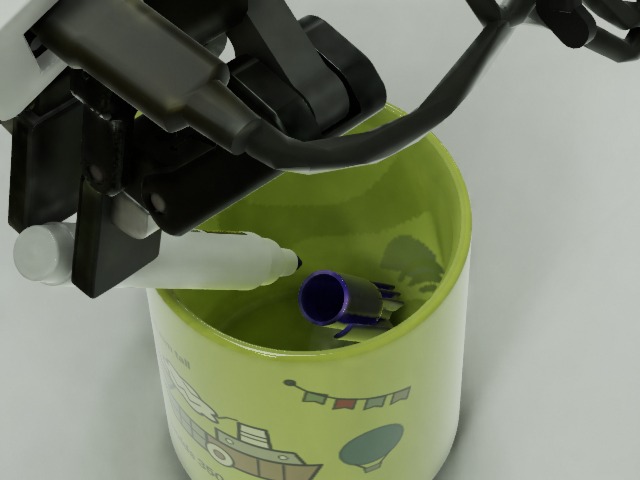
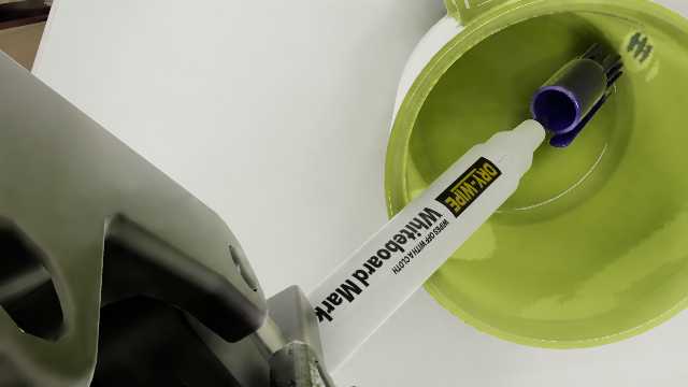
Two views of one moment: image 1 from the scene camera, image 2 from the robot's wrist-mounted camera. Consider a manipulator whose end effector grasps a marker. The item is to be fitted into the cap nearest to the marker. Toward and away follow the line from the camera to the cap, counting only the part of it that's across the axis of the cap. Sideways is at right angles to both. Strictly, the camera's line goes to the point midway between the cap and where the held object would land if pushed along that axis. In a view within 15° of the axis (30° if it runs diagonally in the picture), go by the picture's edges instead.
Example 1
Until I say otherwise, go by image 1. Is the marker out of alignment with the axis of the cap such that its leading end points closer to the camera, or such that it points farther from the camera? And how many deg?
1° closer
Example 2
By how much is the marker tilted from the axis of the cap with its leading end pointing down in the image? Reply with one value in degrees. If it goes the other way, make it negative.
-5
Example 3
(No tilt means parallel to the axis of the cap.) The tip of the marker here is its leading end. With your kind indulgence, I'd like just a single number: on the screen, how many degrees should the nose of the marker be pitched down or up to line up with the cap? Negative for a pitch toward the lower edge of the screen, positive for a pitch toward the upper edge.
-5°
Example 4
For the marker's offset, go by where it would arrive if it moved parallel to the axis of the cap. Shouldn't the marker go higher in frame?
No
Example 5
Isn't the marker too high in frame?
Yes
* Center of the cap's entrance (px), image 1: (322, 297)
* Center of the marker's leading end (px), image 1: (299, 263)
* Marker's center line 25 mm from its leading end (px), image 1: (253, 261)
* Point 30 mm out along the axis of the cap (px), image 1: (272, 288)
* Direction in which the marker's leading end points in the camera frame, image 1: [0.48, 0.03, 0.88]
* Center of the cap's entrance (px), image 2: (554, 110)
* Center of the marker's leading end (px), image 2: (546, 119)
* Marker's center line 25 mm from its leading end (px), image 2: (499, 163)
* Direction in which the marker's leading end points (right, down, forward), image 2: [0.64, -0.51, 0.58]
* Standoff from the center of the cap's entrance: 18.0 mm
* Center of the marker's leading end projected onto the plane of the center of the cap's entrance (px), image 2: (571, 93)
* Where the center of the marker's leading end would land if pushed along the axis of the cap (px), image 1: (329, 269)
